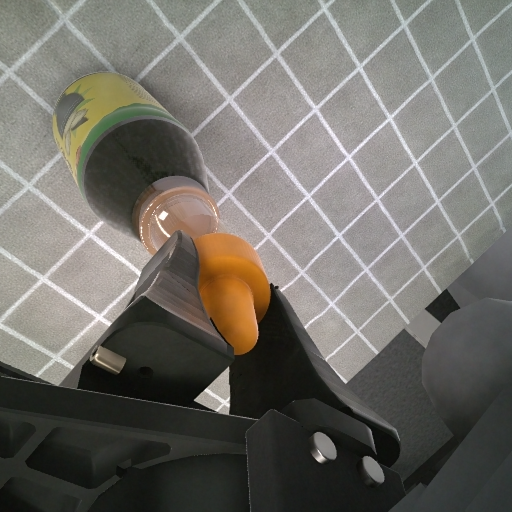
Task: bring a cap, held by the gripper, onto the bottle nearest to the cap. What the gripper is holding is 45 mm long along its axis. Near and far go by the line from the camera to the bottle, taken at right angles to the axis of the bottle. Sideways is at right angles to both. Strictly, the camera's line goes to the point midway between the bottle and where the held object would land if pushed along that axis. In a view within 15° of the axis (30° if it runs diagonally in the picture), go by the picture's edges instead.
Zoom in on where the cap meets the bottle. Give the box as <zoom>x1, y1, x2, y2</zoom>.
<zoom>100, 180, 330, 410</zoom>
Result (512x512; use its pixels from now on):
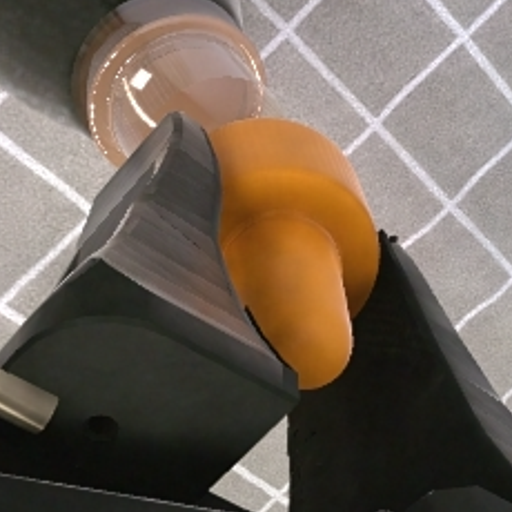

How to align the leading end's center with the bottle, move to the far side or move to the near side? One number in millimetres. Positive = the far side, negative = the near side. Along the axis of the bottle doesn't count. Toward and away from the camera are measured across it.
-3

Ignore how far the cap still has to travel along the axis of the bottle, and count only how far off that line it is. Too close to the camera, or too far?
Too far.

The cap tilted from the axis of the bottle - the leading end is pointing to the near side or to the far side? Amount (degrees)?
far side, 13°

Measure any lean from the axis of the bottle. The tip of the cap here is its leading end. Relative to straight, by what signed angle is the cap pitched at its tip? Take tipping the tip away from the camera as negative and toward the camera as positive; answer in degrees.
-13°

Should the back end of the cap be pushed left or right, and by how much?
Right, 7°
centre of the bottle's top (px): [185, 108]
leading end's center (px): [258, 213]
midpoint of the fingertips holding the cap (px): [258, 220]
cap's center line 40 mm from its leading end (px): [306, 345]
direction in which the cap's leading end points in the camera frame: [-0.21, -0.38, 0.90]
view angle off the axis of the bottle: 33°
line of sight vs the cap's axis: 26°
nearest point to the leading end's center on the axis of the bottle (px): [253, 200]
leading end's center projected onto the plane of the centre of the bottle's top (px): [190, 120]
